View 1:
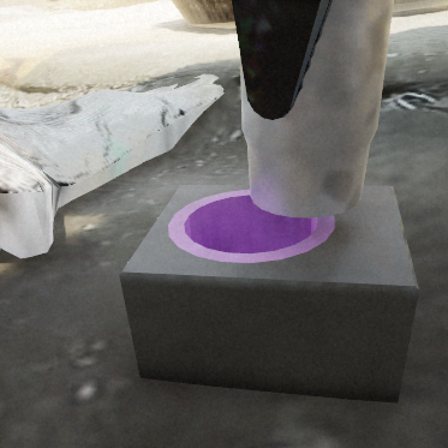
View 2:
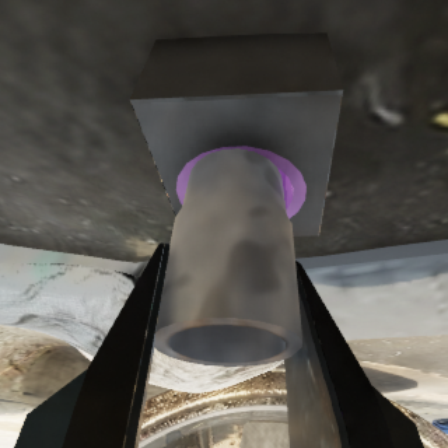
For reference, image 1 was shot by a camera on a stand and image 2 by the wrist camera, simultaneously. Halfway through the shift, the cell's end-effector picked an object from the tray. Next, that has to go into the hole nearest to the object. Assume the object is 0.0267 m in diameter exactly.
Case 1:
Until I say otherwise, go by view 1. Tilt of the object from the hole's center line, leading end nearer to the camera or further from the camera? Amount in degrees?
Further, 1 degree
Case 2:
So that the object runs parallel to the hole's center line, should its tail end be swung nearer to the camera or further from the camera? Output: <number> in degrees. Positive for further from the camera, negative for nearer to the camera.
1
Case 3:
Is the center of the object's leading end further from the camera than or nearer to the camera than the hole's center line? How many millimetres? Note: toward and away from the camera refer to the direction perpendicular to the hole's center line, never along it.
Nearer, 1 mm
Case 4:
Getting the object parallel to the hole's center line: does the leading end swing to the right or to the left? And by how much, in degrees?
Right, 1 degree
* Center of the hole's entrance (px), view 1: [249, 221]
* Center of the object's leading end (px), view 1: [304, 194]
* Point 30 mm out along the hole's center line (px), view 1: [245, 85]
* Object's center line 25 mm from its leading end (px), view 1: [310, 73]
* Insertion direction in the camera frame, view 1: [0.09, 0.83, 0.54]
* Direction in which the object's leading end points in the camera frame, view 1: [0.07, 0.83, 0.56]
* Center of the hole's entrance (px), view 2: [241, 195]
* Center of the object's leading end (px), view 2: [235, 184]
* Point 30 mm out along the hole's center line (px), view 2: [236, 289]
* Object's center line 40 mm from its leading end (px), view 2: [227, 346]
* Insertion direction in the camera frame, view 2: [0.02, -0.76, 0.65]
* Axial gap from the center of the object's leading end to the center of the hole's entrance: 7 mm
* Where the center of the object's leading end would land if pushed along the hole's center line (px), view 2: [237, 165]
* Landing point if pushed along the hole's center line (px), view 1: [303, 222]
